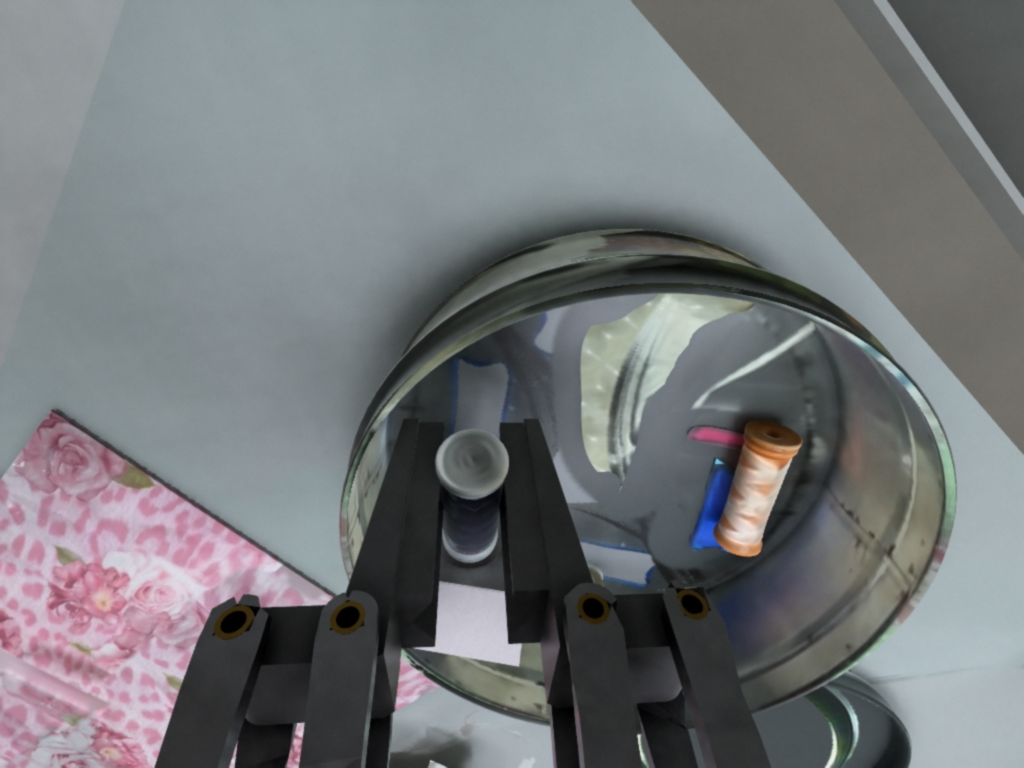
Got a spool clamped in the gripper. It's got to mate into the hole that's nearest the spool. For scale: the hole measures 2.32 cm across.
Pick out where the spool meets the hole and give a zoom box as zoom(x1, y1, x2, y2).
zoom(290, 270, 640, 620)
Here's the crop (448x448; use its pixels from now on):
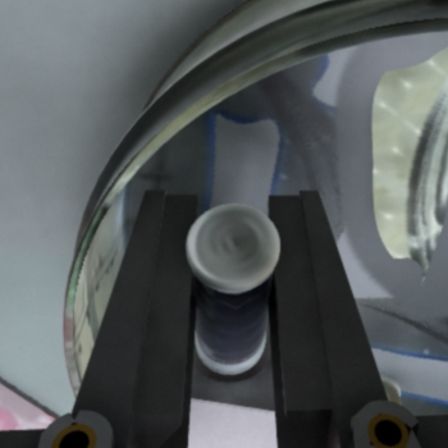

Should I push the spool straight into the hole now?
No. Swing the spool's rear end 26.0 degrees farther from the camera, pivoting on its leading end. Then slide it straight in.
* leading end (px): (230, 339)
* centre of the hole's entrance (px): (230, 349)
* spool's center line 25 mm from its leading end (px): (231, 305)
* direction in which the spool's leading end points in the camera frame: [-0.08, 0.60, 0.79]
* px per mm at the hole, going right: 3.5
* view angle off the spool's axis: 19.0 degrees
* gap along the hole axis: 4 mm
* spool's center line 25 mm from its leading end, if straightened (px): (231, 269)
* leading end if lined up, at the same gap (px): (230, 339)
